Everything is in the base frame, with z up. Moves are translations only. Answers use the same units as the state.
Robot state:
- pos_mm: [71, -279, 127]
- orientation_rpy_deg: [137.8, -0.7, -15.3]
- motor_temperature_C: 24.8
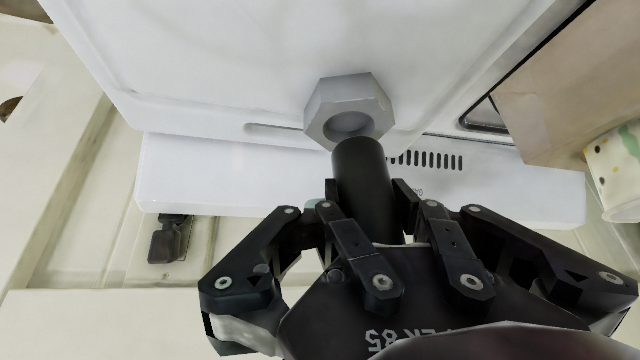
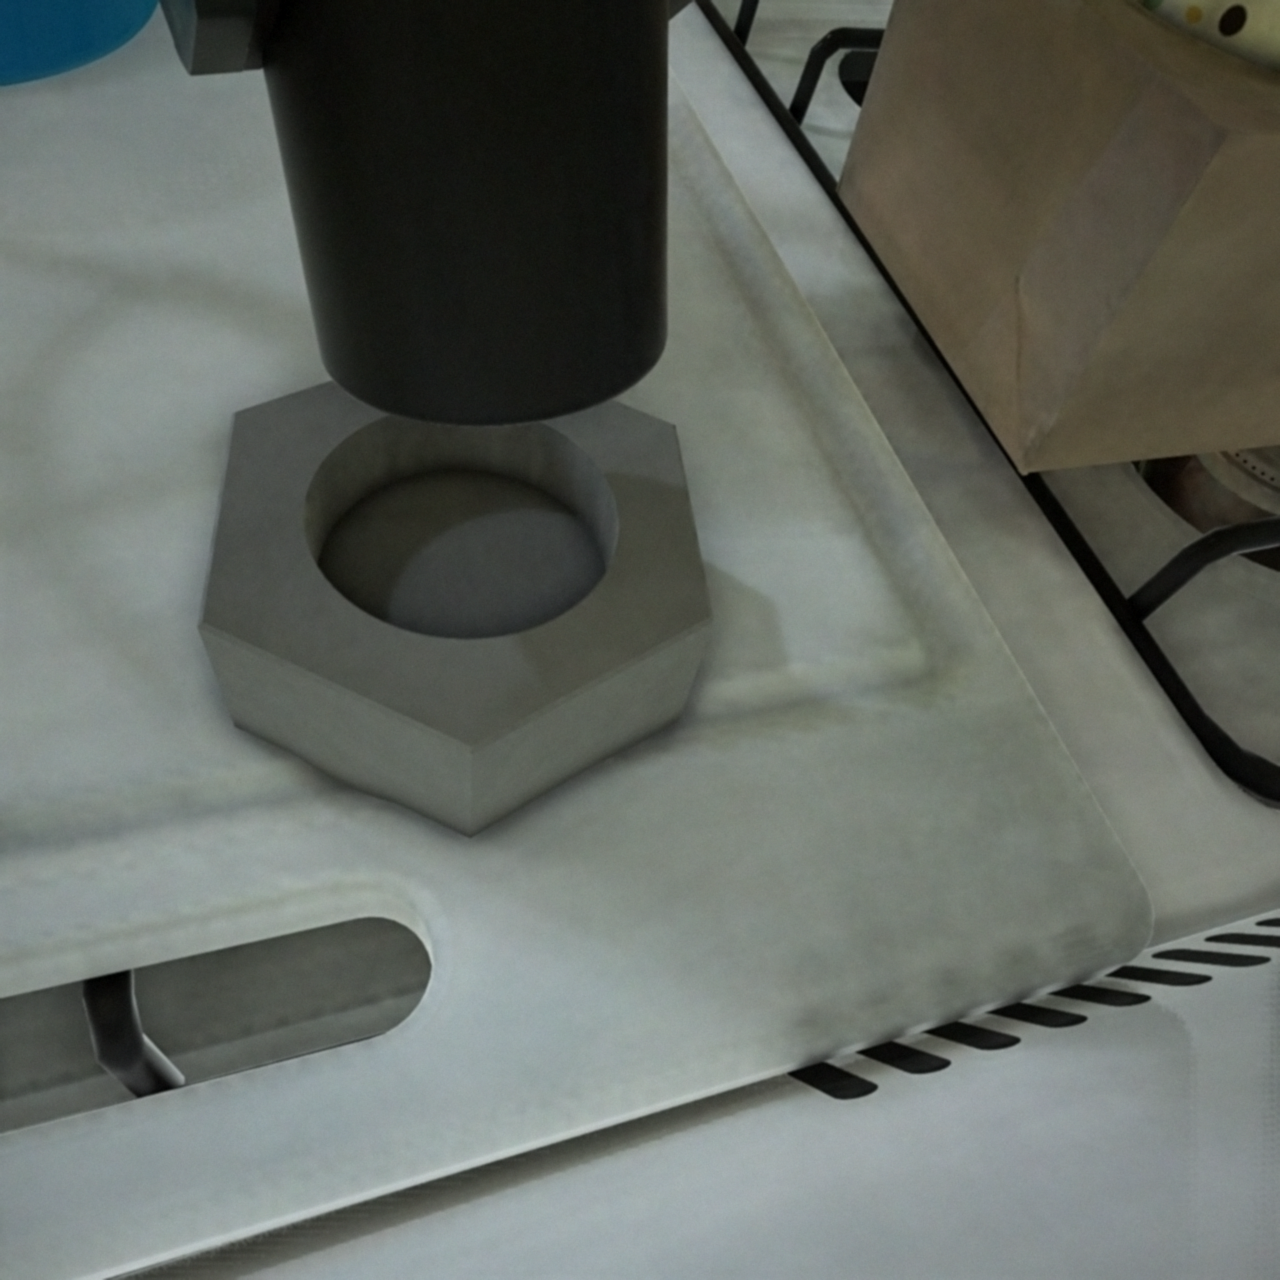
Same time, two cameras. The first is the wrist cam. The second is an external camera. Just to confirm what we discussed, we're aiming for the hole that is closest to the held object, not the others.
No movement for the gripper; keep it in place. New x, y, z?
[71, -279, 127]
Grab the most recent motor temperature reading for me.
24.8 C
